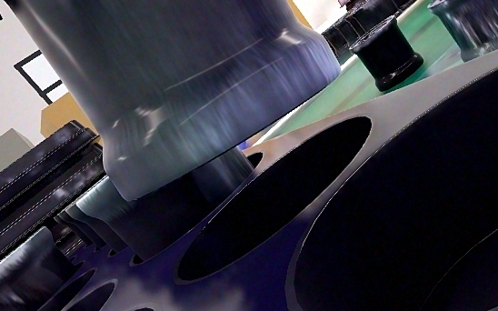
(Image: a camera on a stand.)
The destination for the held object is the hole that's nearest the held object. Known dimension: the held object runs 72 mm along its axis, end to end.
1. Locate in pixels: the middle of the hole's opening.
[271, 192]

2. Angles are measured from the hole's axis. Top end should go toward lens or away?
toward

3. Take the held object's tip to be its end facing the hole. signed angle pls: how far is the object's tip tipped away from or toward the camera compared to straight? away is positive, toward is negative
-2°

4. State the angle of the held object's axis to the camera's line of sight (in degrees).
86 deg

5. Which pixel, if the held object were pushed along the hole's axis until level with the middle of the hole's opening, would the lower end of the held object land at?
[279, 190]

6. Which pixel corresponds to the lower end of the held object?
[234, 135]

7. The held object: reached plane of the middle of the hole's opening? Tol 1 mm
No

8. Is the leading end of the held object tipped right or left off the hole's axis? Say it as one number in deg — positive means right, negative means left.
-8

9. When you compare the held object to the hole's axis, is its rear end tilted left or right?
Right

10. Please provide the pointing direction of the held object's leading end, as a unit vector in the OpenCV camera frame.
[0.51, 0.84, 0.19]

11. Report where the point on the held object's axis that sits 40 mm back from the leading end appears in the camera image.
[157, 9]

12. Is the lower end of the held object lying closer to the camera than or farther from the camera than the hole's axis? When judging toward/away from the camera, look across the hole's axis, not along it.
Closer

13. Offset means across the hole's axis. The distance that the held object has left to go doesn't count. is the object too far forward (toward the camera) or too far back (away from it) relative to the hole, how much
too far forward, 3.3 mm

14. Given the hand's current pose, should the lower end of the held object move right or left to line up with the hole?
Left
